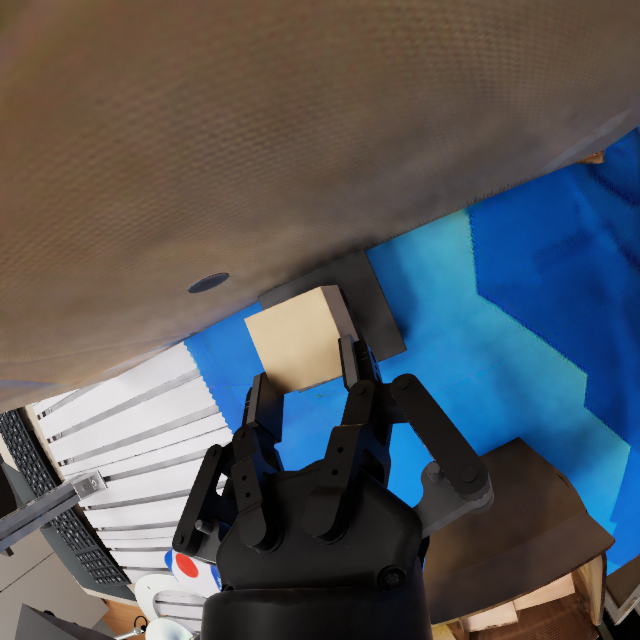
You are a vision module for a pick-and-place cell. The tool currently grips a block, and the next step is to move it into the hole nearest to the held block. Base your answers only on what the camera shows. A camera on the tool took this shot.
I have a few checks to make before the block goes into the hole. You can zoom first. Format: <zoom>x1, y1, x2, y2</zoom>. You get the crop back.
<zoom>230, 230, 410, 410</zoom>
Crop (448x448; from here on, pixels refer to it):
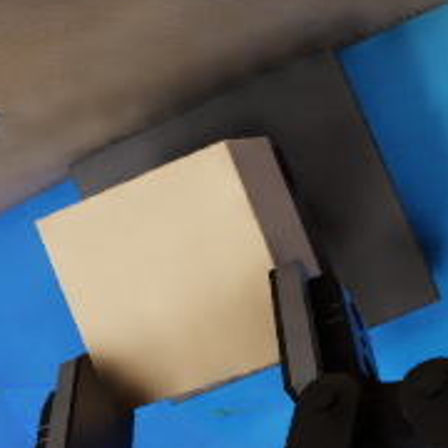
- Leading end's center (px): (219, 251)
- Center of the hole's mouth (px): (235, 256)
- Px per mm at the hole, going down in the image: 3.3
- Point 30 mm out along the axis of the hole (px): (218, 269)
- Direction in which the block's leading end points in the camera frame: [0.23, -0.12, 0.97]

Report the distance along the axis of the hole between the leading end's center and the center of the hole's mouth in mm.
Can't tell exactly when looking along the axis: about 9 to 35 mm. A look from the side would help.
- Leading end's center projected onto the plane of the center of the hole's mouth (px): (230, 245)
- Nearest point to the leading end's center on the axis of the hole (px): (225, 263)

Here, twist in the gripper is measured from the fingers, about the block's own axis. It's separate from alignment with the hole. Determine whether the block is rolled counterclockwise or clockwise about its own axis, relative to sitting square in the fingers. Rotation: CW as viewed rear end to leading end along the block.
Clockwise

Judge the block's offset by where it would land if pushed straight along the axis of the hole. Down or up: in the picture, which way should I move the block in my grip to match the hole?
down

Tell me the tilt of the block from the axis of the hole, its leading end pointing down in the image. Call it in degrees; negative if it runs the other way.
-2

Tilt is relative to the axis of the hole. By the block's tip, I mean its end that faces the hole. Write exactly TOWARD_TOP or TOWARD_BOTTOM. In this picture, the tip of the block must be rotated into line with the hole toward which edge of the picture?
TOWARD_BOTTOM

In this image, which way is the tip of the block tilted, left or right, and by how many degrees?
Right, 4 degrees

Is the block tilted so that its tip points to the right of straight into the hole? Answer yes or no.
yes
